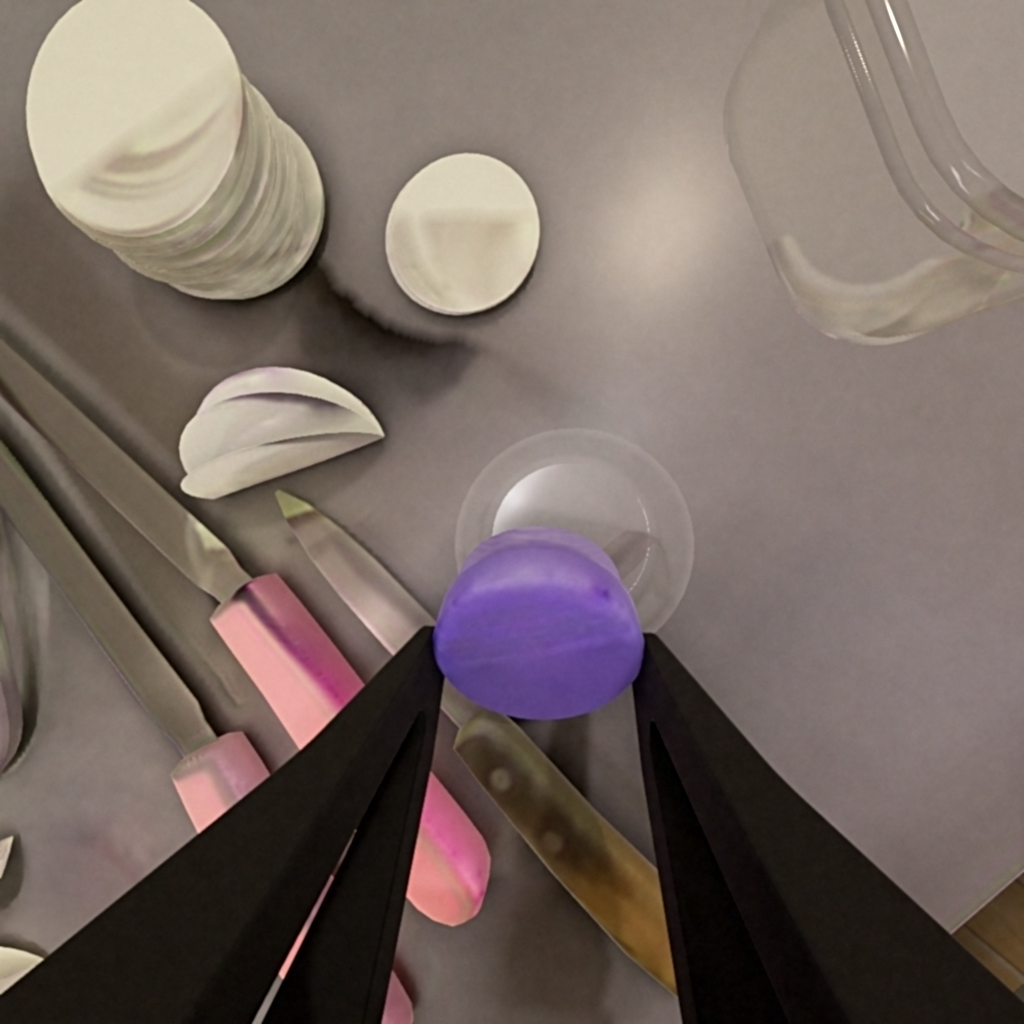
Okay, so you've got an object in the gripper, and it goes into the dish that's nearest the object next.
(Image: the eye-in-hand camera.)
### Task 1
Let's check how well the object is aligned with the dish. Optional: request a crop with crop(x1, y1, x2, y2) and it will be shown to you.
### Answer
crop(160, 320, 700, 860)
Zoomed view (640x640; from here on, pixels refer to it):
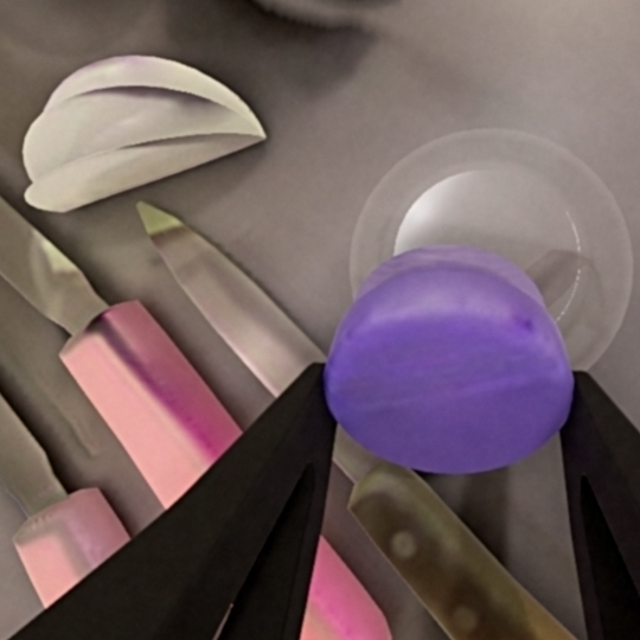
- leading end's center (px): (447, 324)
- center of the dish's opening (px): (487, 270)
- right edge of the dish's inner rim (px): (625, 272)

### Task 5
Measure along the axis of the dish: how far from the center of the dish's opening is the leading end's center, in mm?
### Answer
Unclear when looking along the axis: about 2 to 14 mm. A look from the side would settle it.
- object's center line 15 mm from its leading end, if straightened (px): (445, 349)
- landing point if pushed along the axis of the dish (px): (449, 311)

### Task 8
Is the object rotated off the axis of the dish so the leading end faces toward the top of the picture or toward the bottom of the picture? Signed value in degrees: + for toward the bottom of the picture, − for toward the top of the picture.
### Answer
-27

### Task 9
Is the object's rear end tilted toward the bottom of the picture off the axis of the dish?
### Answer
yes

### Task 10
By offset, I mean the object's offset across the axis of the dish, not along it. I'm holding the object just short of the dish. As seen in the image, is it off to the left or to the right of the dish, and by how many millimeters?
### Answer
To the left, 8 mm

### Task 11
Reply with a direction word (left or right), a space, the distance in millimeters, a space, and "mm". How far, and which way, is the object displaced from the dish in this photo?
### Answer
left 8 mm

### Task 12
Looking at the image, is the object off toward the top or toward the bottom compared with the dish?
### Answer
It's off toward the bottom of the image.

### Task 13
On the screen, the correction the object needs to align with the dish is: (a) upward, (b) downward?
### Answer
(a) upward
